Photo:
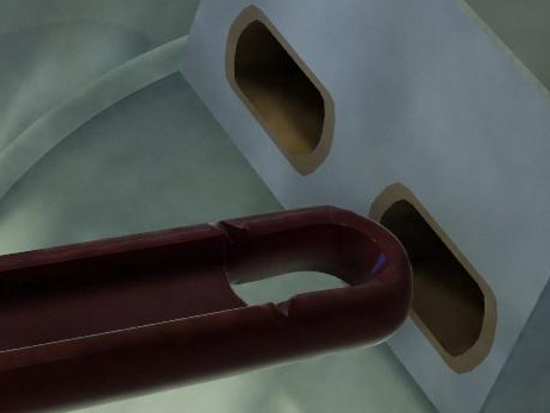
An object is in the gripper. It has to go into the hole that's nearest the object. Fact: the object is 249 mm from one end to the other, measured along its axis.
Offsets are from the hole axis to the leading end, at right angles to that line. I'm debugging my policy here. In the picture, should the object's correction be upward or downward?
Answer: Downward
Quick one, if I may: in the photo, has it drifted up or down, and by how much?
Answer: Up, 2.1 mm
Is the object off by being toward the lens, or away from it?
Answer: Toward the lens, 4.4 mm.
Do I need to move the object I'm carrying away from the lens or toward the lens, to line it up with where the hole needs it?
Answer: I need to move it away from the lens.
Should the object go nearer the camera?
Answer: No
